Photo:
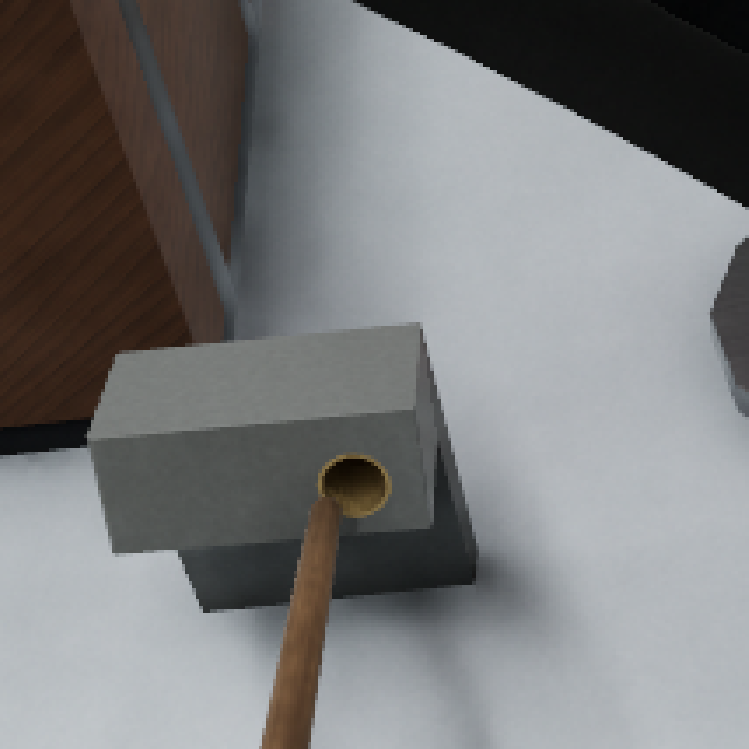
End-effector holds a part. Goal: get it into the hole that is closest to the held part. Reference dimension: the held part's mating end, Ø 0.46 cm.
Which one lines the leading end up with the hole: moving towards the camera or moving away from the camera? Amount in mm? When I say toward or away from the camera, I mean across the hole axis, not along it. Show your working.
Leading end at (326, 508), hole at (354, 485)
Gap along the axis ≈ 1.2 mm
Pushed straight in, it lands at (327, 503)
Its miss has a component of 21.6 px away from the camera
Scale that way ≈ 6.41 px/mm
Offset = 21.6 / 6.41 = 3.4 mm
Answer: 3.4 mm towards
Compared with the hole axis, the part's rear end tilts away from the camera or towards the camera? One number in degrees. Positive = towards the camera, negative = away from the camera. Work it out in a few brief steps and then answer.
Leading end at (326, 508)
50 mm back along its center line: (291, 712)
If it were straight, that would be at (295, 731)
The difference has a component of 17.2 px towards the camera
At about 7.18 px/mm, that's 17.2 / 7.18 = 2.4 mm
Its rear end leans asin(2.4 / 50) = 3° that way, so its leading end points away from the camera
Answer: 3
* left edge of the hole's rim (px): (322, 481)
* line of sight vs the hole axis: 30°
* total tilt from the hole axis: 3°
